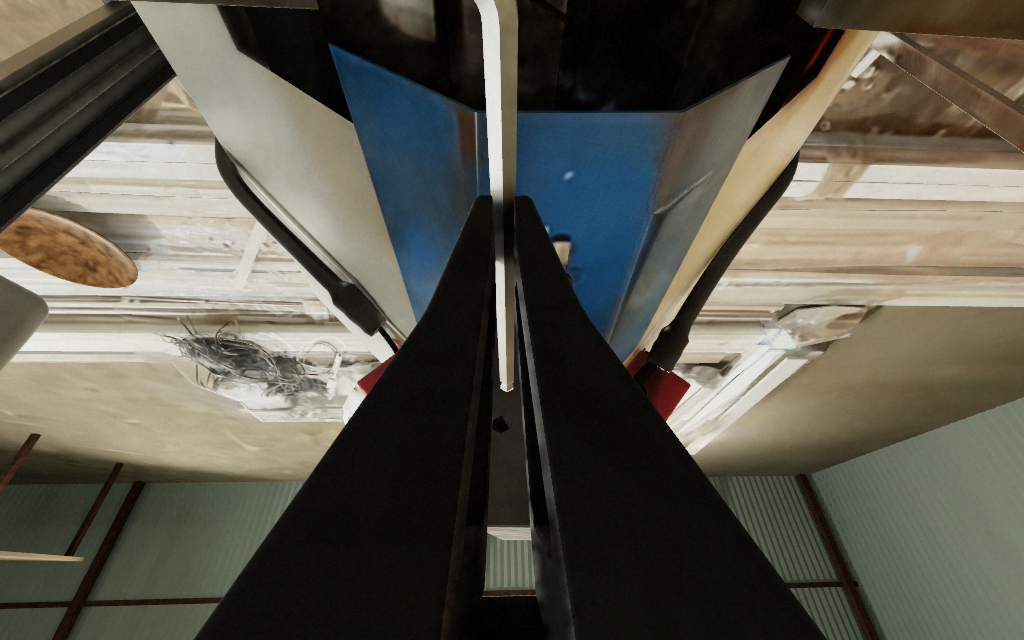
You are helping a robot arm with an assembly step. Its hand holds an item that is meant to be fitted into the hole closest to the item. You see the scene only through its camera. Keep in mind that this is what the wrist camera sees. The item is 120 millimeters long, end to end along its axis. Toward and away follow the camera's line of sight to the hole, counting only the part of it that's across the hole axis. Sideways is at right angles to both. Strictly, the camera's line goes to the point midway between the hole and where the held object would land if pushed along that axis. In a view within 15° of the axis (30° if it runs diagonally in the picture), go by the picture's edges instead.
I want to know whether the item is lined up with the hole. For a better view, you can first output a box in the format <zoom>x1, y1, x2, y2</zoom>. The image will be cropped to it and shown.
<zoom>430, 330, 580, 480</zoom>
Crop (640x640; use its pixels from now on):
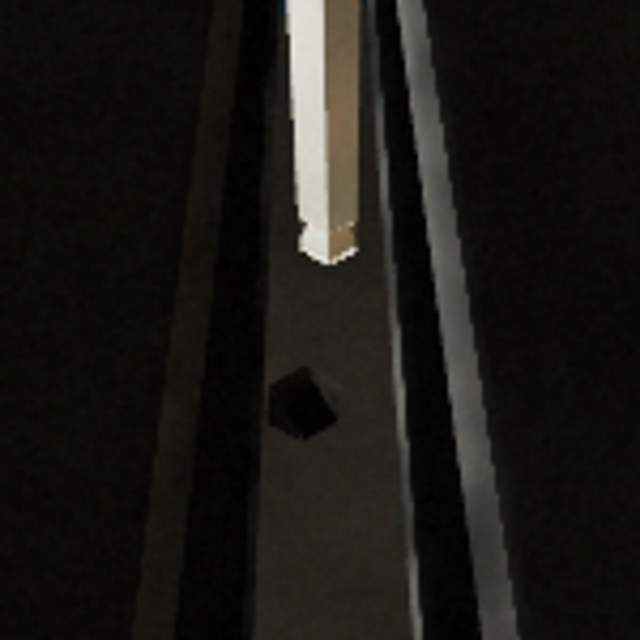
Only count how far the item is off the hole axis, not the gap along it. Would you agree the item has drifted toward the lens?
No
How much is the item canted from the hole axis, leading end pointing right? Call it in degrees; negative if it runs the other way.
-10
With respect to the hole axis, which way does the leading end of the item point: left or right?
Left
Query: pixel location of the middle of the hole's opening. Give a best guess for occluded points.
(303, 403)
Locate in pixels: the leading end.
(329, 244)
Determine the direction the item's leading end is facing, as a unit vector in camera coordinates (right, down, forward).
[0.00, 0.60, 0.80]
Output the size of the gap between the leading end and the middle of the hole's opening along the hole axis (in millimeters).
13.1 mm
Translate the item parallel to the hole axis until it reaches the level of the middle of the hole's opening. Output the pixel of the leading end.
(356, 303)
